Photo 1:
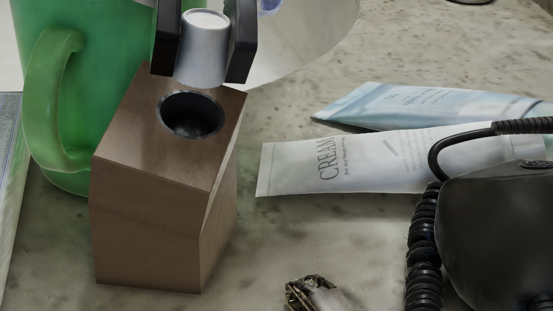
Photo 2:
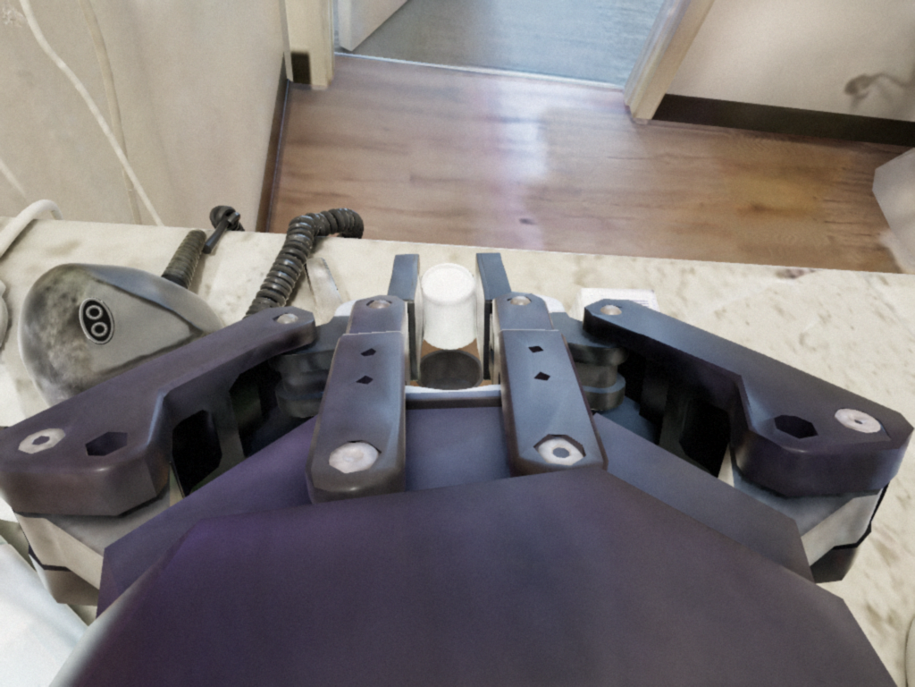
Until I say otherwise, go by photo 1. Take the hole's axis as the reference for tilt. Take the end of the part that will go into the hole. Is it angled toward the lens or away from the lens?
Toward the lens

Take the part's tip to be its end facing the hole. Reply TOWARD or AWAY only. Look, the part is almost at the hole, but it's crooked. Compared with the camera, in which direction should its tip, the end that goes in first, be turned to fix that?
AWAY
